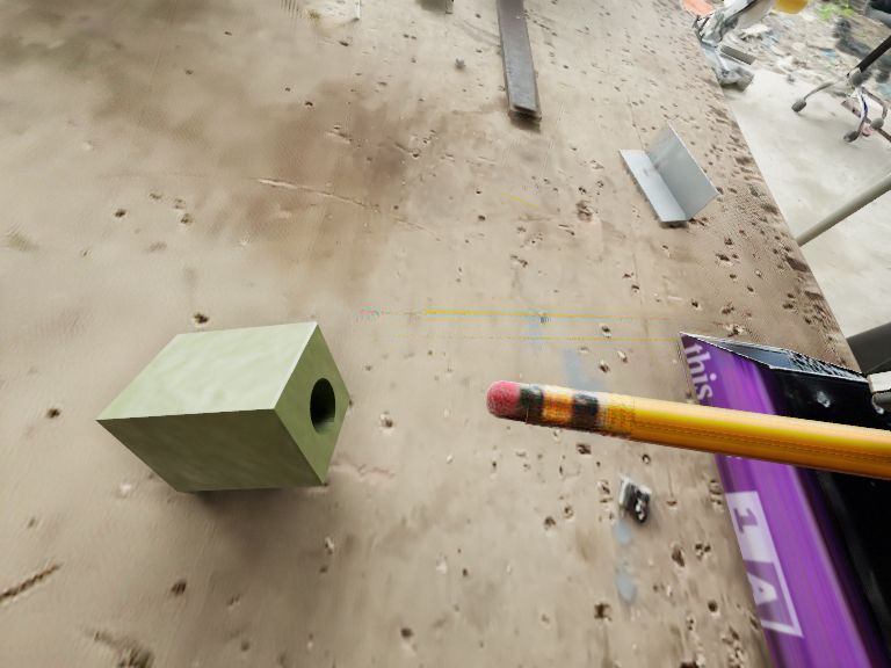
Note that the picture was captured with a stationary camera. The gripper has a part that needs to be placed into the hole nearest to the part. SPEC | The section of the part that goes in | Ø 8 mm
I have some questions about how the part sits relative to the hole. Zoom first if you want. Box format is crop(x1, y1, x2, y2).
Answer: crop(150, 178, 640, 668)
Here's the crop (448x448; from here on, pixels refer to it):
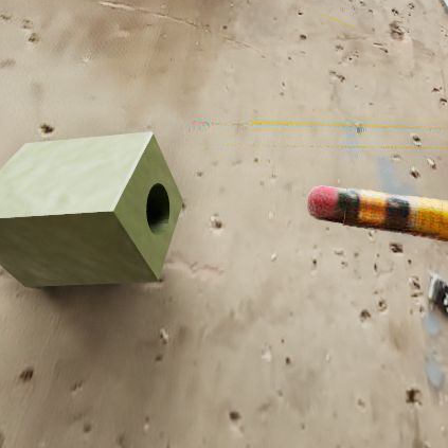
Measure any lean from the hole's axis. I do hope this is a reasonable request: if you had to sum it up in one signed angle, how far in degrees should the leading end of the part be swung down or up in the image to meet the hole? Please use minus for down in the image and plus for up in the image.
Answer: -12°
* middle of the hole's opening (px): [158, 209]
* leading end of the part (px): [307, 200]
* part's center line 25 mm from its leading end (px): [431, 218]
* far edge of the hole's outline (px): [169, 208]
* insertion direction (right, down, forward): [-0.99, 0.08, 0.12]
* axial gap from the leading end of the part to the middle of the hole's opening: 3.4 cm
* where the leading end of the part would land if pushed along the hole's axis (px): [158, 210]
